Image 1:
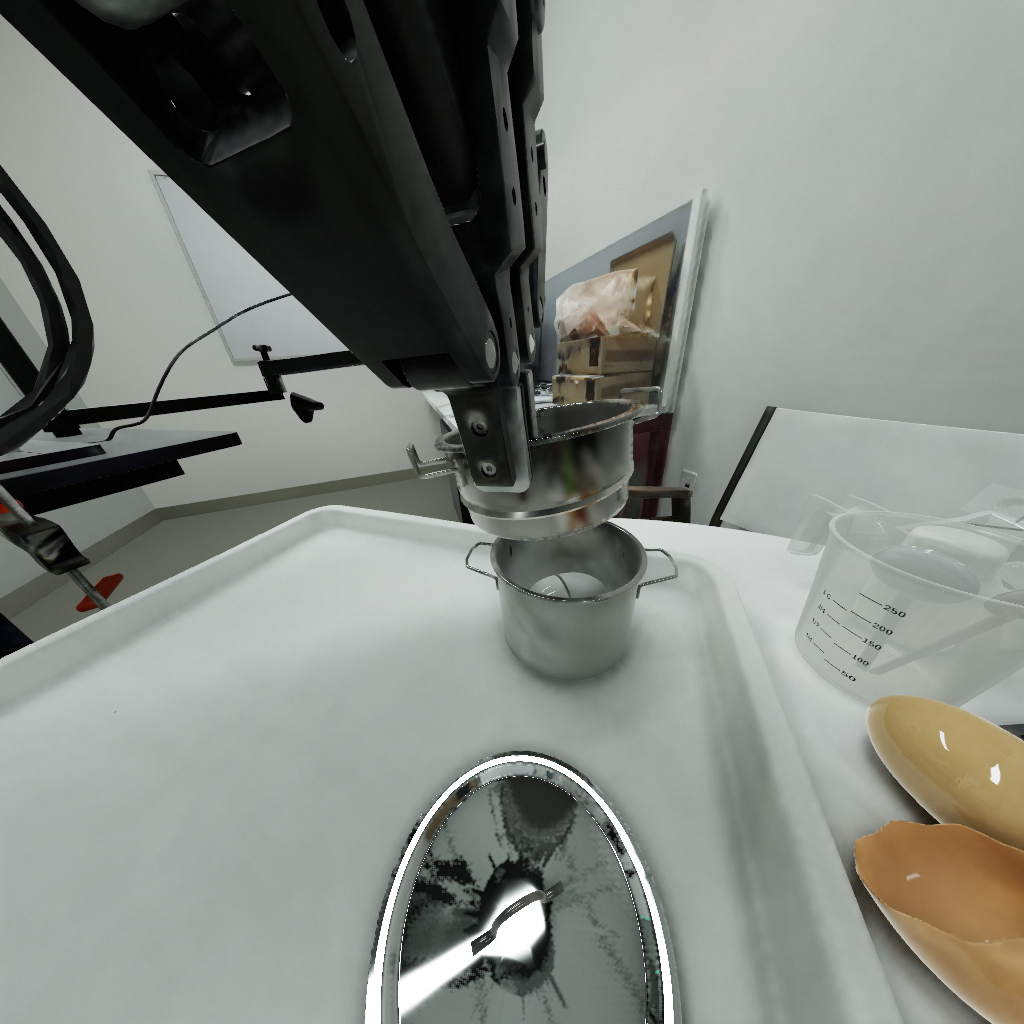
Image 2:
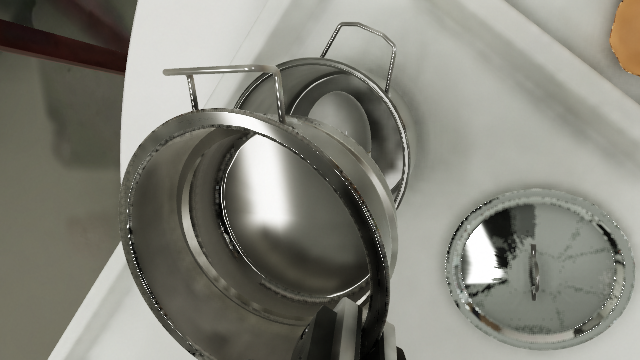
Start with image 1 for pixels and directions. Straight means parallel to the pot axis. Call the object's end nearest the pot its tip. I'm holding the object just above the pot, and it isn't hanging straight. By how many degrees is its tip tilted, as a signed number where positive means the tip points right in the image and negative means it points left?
7°

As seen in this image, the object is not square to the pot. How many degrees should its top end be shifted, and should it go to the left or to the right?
7 degrees, to the right

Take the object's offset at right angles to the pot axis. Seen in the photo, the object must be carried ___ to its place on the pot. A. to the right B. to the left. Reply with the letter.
A

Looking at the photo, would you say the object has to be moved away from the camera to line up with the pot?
Yes

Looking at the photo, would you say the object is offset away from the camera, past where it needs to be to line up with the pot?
No

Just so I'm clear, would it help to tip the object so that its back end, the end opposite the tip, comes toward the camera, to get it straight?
Yes
